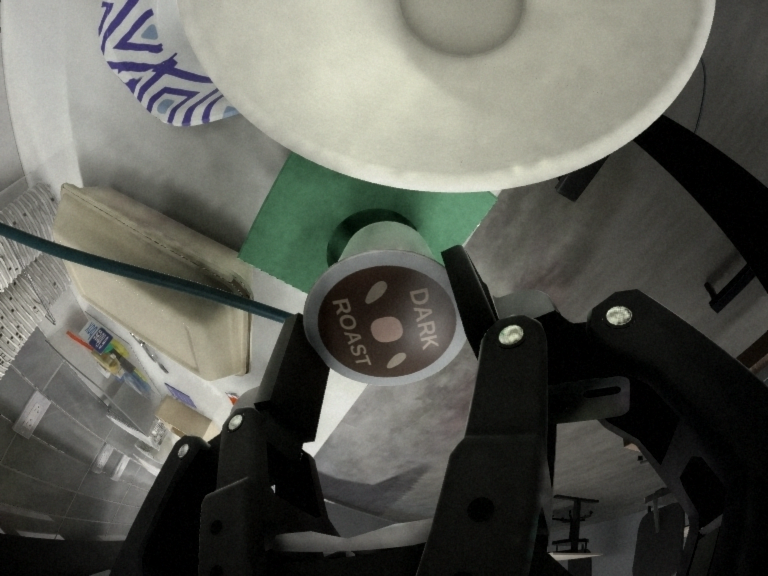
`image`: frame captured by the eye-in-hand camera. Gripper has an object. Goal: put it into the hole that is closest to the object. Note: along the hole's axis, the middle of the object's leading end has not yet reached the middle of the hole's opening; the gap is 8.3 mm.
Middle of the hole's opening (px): (375, 255)
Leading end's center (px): (386, 263)
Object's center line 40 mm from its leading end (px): (386, 319)
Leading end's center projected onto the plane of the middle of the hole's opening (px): (385, 254)

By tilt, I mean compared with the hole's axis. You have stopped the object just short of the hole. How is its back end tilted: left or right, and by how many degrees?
Left, 6°

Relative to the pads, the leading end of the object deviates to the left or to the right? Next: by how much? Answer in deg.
Left, 1°

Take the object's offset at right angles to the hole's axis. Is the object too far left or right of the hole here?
right

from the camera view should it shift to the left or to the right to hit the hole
to the left
